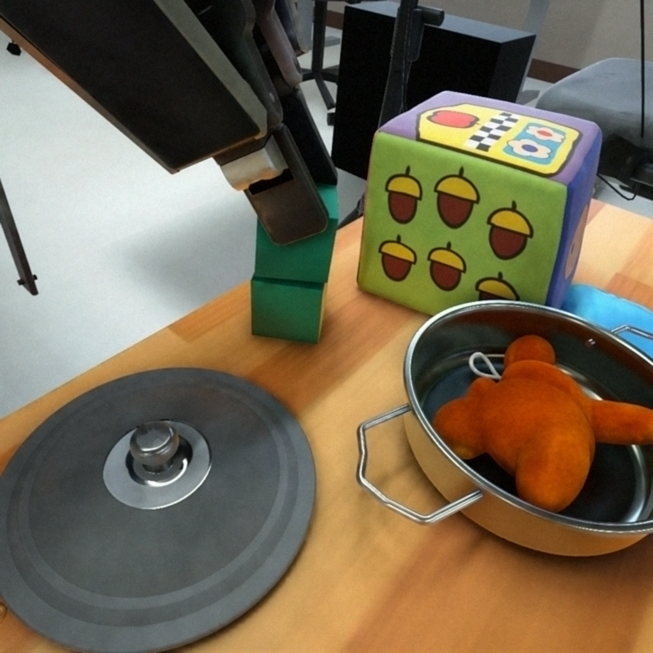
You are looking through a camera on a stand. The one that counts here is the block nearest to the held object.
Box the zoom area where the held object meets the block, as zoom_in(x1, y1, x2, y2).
zoom_in(220, 200, 360, 340)
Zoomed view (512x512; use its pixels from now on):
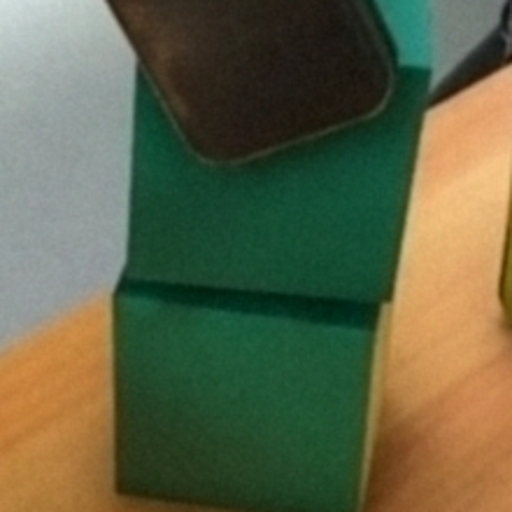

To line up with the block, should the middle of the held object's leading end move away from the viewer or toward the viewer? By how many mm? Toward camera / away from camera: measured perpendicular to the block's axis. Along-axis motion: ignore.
0 mm

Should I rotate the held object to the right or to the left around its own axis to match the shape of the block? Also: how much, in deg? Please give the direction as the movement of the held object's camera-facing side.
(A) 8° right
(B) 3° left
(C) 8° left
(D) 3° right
C

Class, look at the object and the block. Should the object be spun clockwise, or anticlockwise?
clockwise

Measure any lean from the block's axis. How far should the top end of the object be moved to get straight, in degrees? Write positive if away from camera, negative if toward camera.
+2°

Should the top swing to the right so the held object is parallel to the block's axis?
No

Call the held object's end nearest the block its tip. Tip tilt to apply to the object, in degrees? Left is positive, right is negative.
-3°

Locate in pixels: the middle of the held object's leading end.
[264, 213]

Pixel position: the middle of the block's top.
[265, 239]

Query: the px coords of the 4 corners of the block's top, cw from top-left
[165, 155], [407, 188], [377, 333], [108, 295]

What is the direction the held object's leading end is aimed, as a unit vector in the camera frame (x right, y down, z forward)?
[-0.14, 0.73, 0.67]

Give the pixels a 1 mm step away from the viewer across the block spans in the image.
4.9

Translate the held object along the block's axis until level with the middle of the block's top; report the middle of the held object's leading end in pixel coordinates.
[263, 237]

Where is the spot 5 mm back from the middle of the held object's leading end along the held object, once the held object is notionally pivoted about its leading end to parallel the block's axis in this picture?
[266, 175]

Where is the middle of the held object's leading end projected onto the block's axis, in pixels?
[266, 216]
